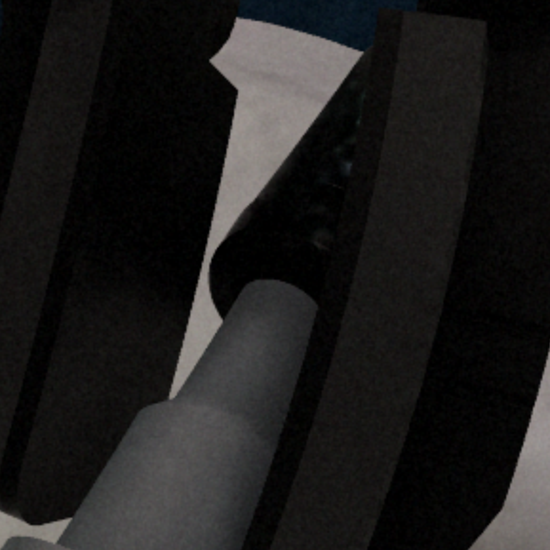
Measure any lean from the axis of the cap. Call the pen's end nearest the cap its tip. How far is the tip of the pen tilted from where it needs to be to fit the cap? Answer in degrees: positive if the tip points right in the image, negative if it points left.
-3.3°
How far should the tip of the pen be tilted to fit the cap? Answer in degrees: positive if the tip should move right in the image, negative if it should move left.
+3.3°
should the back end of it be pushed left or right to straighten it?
left
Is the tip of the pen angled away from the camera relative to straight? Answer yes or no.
no
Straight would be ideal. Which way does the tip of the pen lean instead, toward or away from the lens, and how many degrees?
Toward the lens, 8.0°
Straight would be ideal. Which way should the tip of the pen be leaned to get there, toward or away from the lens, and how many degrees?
Away from the lens, 8.0°
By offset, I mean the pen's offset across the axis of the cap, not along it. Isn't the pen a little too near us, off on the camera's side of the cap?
Yes
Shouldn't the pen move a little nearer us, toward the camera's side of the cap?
No
